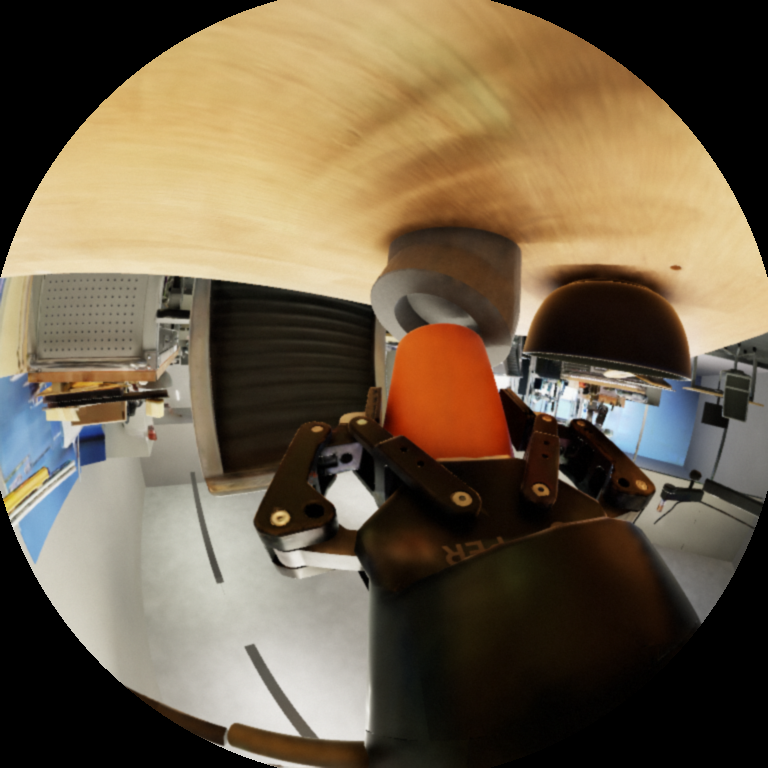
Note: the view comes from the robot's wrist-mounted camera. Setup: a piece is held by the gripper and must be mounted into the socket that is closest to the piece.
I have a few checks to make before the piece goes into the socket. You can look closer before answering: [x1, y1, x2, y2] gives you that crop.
[370, 280, 600, 510]
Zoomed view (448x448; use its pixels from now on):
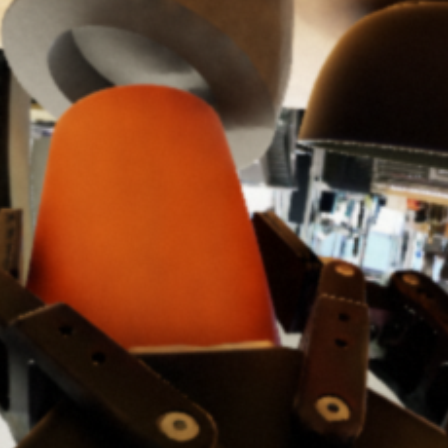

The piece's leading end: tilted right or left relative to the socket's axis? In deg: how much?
25° left

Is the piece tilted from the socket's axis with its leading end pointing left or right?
Left

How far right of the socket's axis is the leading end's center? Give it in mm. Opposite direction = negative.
7.5
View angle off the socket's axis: 58°
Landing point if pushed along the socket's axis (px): [152, 97]
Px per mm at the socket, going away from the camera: 1.5

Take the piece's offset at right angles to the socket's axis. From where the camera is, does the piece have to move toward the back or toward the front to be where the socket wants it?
back

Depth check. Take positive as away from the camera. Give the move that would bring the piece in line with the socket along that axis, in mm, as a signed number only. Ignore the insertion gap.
+3.8
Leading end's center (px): [136, 129]
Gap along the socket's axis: 14.4 mm
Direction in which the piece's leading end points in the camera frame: [0.04, -0.91, 0.41]
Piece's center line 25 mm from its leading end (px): [141, 197]

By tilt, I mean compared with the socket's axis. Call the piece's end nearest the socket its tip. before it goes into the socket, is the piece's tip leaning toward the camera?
no
